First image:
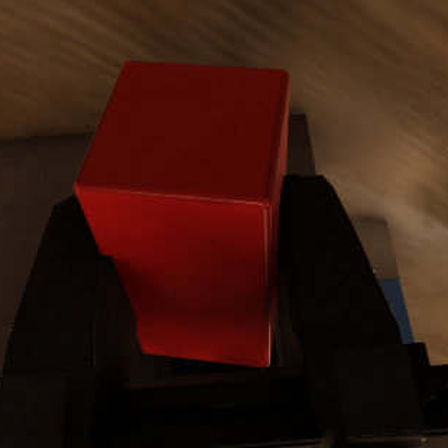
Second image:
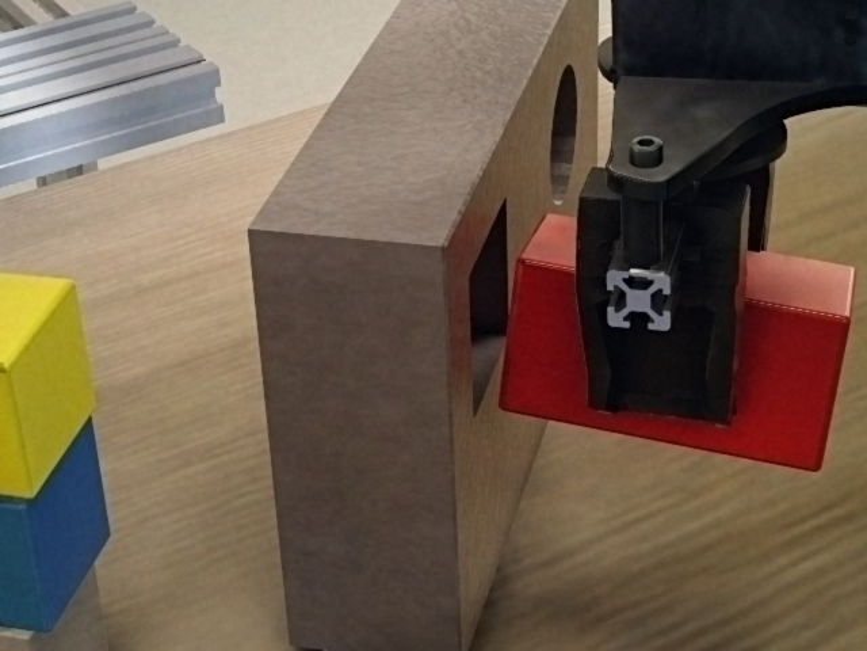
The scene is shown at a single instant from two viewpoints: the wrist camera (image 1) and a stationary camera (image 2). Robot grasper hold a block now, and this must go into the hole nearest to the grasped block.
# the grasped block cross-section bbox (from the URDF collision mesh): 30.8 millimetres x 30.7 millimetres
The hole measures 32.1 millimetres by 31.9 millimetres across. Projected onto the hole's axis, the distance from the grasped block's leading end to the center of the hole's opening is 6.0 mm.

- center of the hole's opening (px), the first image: [215, 311]
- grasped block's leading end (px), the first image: [215, 304]
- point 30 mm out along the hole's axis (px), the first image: [204, 257]
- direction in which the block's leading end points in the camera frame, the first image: [0.05, 0.59, 0.81]
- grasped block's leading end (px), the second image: [520, 308]
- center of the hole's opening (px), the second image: [490, 306]
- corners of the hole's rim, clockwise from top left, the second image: [506, 195], [509, 333], [473, 421], [468, 276]
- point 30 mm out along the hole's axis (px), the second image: [644, 321]
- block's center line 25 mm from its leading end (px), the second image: [647, 332]
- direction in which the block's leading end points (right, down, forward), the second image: [-0.97, -0.18, 0.18]
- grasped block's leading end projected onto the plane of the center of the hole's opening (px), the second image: [489, 305]
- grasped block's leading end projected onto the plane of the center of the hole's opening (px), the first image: [217, 313]

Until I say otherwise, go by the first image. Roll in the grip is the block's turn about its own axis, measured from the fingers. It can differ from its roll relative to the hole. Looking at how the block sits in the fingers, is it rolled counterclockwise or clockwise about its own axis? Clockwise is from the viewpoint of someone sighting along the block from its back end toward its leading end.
clockwise

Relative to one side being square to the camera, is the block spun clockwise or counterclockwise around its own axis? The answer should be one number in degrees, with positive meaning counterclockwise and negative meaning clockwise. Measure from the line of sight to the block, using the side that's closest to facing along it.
-17

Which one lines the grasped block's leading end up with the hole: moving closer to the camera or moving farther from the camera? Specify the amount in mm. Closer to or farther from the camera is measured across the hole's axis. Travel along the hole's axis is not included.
0.5 mm farther

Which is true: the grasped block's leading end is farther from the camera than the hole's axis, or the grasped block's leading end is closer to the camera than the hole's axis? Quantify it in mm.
0.5 mm closer

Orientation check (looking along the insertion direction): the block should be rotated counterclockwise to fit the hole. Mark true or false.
True

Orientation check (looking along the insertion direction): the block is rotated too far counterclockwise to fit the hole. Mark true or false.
False

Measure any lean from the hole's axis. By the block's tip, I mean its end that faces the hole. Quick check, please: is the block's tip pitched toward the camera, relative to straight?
Yes

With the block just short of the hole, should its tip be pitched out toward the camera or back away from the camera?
Back away from the camera
